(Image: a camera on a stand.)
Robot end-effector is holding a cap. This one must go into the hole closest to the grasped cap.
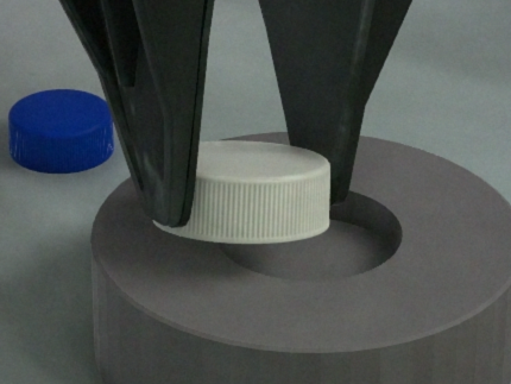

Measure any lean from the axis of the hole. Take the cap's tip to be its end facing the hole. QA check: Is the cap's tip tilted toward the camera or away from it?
The tip is tilted 16° toward the camera.
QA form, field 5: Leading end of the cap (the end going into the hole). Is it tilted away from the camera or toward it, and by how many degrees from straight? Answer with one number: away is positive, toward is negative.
-16°
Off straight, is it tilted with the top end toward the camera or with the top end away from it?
Top away
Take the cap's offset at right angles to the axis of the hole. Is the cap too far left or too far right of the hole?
left
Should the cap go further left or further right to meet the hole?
right
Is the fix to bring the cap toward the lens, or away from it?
Away from the lens, 9.5 mm.
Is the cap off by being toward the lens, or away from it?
Toward the lens, 9.5 mm.
